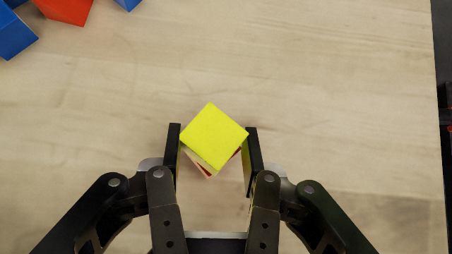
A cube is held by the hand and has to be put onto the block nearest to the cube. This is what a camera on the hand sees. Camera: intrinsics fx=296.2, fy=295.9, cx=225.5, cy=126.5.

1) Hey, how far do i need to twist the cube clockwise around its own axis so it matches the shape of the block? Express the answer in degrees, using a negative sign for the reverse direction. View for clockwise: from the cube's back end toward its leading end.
10
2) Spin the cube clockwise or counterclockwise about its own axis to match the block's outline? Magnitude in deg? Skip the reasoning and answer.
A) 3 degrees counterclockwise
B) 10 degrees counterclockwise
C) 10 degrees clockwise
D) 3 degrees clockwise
C
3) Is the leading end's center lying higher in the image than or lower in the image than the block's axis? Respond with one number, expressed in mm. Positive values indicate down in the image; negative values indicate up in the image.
0
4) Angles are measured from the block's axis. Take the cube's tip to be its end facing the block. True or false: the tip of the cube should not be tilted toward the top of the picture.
False
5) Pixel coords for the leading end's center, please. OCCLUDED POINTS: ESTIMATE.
(210, 145)
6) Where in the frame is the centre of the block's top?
(211, 145)
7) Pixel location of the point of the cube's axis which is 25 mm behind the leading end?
(213, 136)
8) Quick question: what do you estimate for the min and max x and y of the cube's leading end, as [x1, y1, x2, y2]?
[179, 115, 241, 176]
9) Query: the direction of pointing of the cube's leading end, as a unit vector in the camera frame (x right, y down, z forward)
[-0.10, 0.26, 0.96]
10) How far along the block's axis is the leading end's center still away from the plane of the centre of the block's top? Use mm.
Hard to tell from nearly end-on: probably 0 to 7 mm. A side view would help.
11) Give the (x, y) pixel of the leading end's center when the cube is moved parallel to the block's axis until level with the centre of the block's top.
(210, 145)
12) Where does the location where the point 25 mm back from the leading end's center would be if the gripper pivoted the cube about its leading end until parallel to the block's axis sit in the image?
(212, 138)
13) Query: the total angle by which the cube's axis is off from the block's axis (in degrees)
2 degrees
